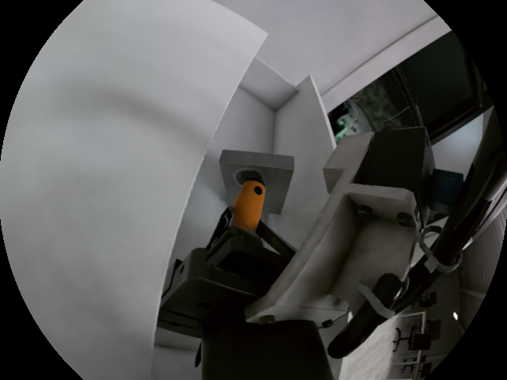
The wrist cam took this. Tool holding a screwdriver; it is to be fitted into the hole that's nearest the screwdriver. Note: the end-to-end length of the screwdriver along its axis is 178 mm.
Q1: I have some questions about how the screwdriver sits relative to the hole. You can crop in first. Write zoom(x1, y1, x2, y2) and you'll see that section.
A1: zoom(210, 120, 310, 220)
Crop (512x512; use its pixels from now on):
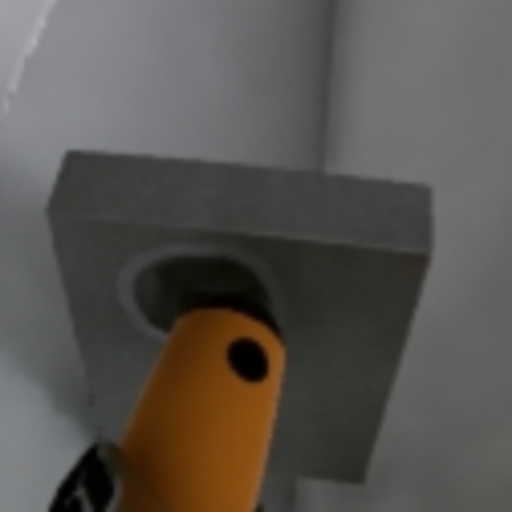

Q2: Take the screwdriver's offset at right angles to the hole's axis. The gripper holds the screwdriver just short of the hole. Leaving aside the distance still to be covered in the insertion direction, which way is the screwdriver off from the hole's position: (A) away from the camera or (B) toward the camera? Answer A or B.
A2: B

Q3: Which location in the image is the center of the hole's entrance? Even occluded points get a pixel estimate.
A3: (201, 300)

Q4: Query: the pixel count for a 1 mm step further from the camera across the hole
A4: 2.9

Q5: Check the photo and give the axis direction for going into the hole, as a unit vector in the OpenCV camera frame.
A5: [0.14, -0.83, 0.54]

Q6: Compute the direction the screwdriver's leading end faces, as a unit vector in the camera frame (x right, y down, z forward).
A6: [0.26, -0.79, 0.56]

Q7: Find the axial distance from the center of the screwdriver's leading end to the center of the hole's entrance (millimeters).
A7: 5.6 mm

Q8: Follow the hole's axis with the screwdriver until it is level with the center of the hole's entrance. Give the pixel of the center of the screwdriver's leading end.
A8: (239, 298)
